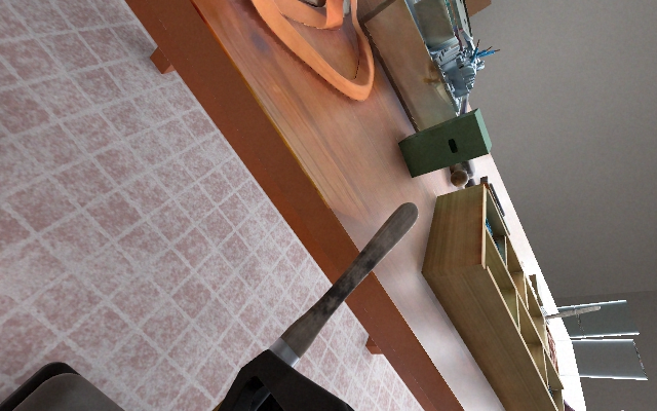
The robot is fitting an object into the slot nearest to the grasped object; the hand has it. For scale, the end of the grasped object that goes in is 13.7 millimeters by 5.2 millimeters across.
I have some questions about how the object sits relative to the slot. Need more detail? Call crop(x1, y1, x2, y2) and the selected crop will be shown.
crop(310, 100, 510, 300)
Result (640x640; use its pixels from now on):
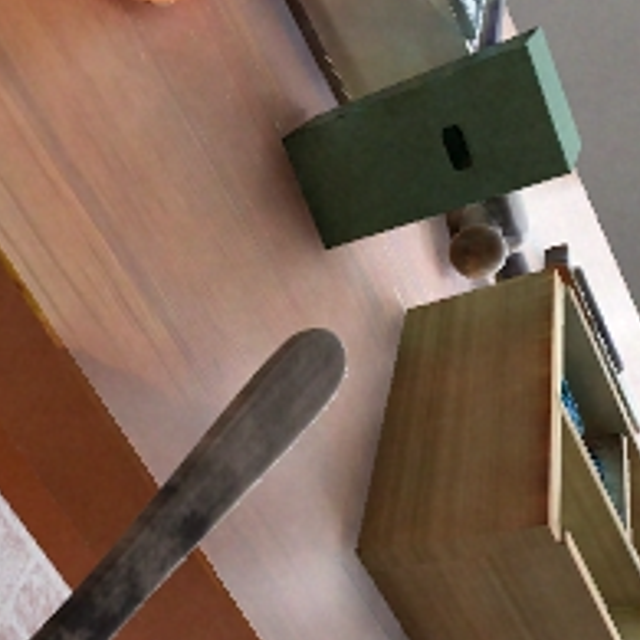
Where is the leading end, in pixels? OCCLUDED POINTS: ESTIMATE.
(333, 341)
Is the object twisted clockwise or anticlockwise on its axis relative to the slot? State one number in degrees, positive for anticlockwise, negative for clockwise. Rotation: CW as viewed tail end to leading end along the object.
5
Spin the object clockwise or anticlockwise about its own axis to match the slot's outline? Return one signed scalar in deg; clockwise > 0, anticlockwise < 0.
5
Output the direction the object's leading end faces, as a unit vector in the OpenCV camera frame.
[0.66, -0.60, 0.46]
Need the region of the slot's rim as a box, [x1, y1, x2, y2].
[441, 124, 471, 171]
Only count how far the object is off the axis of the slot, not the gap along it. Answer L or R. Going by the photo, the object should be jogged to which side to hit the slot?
L
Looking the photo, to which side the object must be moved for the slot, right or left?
Left
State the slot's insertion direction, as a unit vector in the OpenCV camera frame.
[0.49, -0.37, 0.79]
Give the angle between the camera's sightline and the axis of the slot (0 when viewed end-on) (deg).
15°
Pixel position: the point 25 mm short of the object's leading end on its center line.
(257, 428)
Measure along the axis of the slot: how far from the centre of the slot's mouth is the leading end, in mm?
Unclear at this size: probably 166 to 203 mm. A closer look would help.
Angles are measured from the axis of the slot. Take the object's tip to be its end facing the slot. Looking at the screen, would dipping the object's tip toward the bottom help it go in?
Yes
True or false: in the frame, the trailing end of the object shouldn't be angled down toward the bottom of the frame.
True
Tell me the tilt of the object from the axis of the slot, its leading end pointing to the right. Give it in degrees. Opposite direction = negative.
14
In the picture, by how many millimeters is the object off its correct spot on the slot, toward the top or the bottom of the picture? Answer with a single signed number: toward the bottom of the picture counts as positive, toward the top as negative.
-4 mm
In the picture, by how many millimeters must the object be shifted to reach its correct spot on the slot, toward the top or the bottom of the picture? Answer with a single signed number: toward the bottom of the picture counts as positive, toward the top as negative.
+4 mm
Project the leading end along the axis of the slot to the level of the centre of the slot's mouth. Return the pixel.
(479, 138)
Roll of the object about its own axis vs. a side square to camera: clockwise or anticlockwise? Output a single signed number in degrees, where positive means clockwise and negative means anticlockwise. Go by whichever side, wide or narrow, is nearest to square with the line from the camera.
28
